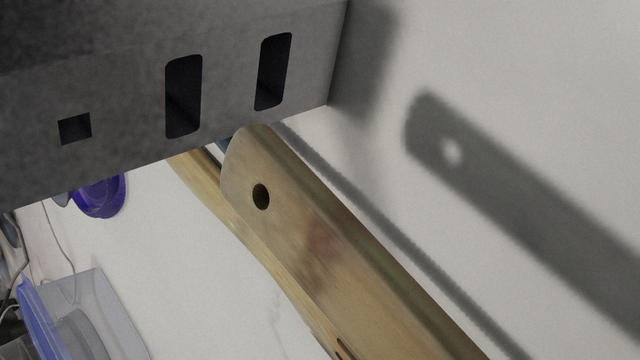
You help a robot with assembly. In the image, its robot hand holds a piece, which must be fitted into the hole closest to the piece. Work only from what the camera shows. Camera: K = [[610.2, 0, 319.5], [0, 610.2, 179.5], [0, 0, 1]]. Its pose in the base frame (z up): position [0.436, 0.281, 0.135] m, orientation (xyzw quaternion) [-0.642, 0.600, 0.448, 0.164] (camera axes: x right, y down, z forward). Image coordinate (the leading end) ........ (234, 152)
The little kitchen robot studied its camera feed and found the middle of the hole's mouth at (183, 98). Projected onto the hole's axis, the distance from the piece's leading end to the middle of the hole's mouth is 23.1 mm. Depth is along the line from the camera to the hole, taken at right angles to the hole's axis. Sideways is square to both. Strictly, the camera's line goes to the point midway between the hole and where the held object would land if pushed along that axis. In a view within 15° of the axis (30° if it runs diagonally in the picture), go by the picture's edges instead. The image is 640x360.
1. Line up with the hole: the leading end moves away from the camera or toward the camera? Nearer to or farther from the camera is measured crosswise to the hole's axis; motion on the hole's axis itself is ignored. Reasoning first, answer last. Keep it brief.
Leading end at (234, 152), hole at (183, 98)
Gap along the axis ≈ 23.1 mm
Pushed straight in, it lands at (193, 108)
Its miss has a component of 14.1 px away from the camera
Scale that way ≈ 2.39 px/mm
Offset = 14.1 / 2.39 = 5.9 mm
Answer: Toward
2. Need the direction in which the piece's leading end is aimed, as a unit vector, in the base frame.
[0.44, 0.90, -0.01]
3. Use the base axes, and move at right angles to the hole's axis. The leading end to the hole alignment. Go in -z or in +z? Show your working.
Move right ≈ -0.1 mm, along [0.51, -0.25, -0.82]
Move away from the camera ≈ -5.9 mm, along [-0.74, 0.36, -0.57]
z: -0.1 × -0.82 + -5.9 × -0.57 = 3.4 mm
Answer: +z
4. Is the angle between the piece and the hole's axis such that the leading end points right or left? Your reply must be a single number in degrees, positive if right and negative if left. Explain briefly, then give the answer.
Leading end at (234, 152)
50 mm back along its center line: (344, 273)
If it were straight, that would be at (346, 271)
The difference has a component of 2.4 px left
At about 4.13 px/mm, that's 2.4 / 4.13 = 0.6 mm
Its back end leans asin(0.6 / 50) = 1° that way, so its leading end points right
Answer: 1
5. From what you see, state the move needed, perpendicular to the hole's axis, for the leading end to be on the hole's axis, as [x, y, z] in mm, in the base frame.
[4.3, -2.1, 3.4]
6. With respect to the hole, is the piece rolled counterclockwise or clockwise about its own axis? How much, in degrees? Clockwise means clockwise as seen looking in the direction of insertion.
Clockwise, 13°
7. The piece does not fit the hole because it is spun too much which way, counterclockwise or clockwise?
clockwise
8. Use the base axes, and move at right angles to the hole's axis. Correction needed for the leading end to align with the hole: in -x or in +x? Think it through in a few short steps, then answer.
Move right ≈ -0.1 mm, along [0.51, -0.25, -0.82]
Move away from the camera ≈ -5.9 mm, along [-0.74, 0.36, -0.57]
x: -0.1 × 0.51 + -5.9 × -0.74 = 4.3 mm
Answer: +x
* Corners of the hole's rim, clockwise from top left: (164, 61), (202, 52), (199, 130), (165, 141)
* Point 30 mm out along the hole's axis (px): (239, 157)
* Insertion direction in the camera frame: [-0.61, -0.60, 0.51]
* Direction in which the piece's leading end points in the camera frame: [-0.61, -0.61, 0.51]
